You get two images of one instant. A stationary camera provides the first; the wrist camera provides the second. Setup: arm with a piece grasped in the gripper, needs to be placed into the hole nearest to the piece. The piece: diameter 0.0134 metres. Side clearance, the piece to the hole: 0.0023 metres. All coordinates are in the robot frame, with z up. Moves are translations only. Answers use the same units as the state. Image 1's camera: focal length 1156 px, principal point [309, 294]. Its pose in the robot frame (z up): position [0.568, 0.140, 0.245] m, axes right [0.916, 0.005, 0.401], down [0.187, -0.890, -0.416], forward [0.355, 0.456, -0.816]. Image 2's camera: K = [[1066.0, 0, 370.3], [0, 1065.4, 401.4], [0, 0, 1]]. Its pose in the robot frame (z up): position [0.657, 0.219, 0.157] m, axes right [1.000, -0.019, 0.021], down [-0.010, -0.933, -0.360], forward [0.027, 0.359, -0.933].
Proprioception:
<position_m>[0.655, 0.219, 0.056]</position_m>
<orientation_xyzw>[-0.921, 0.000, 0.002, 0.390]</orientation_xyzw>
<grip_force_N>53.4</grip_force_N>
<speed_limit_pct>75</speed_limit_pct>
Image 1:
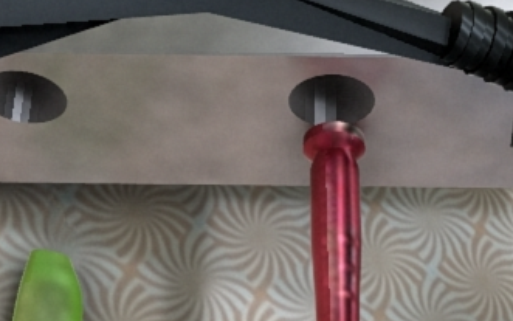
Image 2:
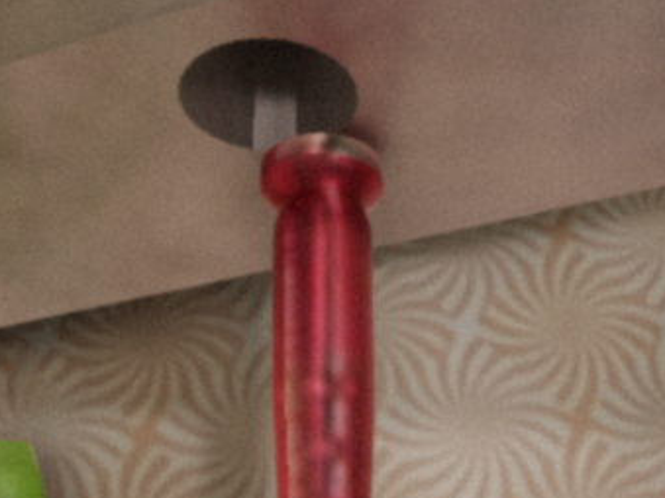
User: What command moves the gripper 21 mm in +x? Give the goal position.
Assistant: [0.676, 0.219, 0.056]
